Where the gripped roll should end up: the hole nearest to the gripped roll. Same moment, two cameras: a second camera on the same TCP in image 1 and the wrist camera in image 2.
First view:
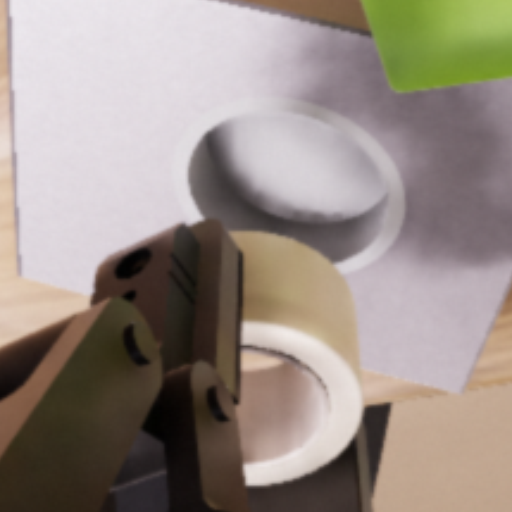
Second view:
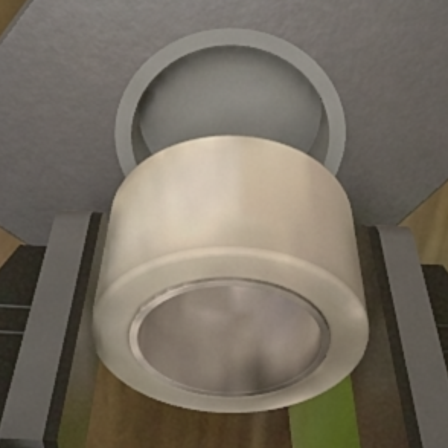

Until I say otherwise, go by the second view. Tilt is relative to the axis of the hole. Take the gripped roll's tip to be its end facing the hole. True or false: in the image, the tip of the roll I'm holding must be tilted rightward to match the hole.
False
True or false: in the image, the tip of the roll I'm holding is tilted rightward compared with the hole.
True
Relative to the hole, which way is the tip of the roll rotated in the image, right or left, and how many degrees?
Right, 2 degrees
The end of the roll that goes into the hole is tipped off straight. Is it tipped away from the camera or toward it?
toward
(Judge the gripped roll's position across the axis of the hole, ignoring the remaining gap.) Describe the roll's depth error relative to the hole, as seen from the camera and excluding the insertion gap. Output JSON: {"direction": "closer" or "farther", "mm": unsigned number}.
{"direction": "closer", "mm": 0.6}
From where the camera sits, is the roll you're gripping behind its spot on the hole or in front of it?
In front
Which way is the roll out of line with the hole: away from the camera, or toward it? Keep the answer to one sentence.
It is out of line toward the camera.
